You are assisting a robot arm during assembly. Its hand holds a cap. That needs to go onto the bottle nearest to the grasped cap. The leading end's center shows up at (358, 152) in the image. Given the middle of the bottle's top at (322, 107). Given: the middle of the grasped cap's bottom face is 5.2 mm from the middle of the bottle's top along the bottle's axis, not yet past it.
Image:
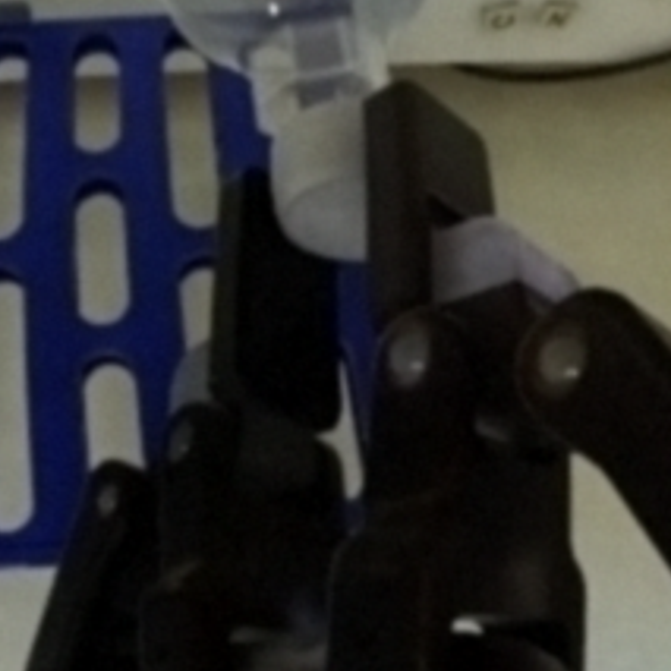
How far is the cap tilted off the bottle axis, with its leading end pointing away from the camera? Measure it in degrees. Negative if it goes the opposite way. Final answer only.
8
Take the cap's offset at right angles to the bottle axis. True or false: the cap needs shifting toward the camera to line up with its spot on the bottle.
True
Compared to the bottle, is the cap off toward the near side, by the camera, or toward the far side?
Toward the far side, 7.0 mm.
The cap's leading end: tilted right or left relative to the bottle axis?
right
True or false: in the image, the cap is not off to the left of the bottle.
True
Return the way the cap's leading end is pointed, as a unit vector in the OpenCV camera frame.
[-0.04, -0.81, 0.58]
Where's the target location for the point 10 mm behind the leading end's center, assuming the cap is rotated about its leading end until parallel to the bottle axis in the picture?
(368, 207)
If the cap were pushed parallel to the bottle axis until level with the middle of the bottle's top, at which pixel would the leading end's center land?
(352, 125)
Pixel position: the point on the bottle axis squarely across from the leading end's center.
(327, 136)
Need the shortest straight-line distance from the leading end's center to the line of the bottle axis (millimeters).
8.2
